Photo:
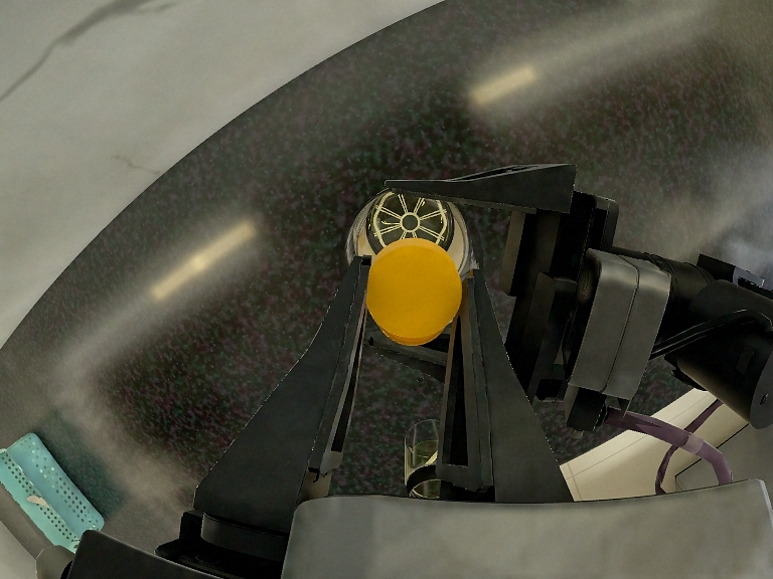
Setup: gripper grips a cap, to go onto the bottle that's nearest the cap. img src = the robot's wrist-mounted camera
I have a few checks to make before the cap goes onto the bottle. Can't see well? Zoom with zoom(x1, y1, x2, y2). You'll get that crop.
zoom(330, 170, 580, 420)
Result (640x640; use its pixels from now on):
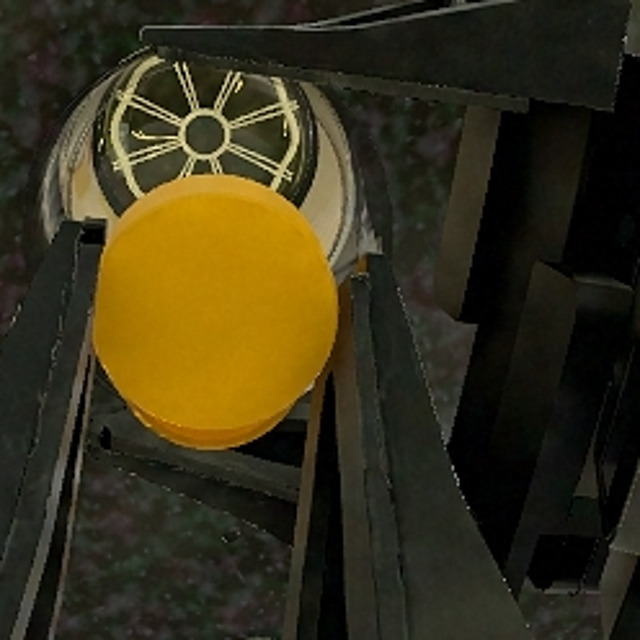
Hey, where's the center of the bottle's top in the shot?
(211, 363)
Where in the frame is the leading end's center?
(212, 288)
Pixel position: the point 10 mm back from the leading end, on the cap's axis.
(213, 311)
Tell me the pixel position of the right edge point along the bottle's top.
(307, 359)
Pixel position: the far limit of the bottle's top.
(215, 452)
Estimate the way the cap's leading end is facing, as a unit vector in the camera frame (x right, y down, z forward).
[0.05, -0.28, 0.96]
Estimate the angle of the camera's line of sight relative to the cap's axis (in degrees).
15°
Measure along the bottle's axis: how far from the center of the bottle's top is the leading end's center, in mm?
2.1 mm
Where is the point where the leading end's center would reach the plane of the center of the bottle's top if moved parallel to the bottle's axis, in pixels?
(212, 284)
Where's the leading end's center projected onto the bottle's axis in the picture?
(211, 369)
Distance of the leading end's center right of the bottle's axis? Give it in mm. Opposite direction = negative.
0.6
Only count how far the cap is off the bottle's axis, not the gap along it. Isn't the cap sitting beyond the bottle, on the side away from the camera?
No
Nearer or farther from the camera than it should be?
nearer
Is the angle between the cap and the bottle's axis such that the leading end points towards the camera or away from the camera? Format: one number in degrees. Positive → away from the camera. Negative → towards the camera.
-1
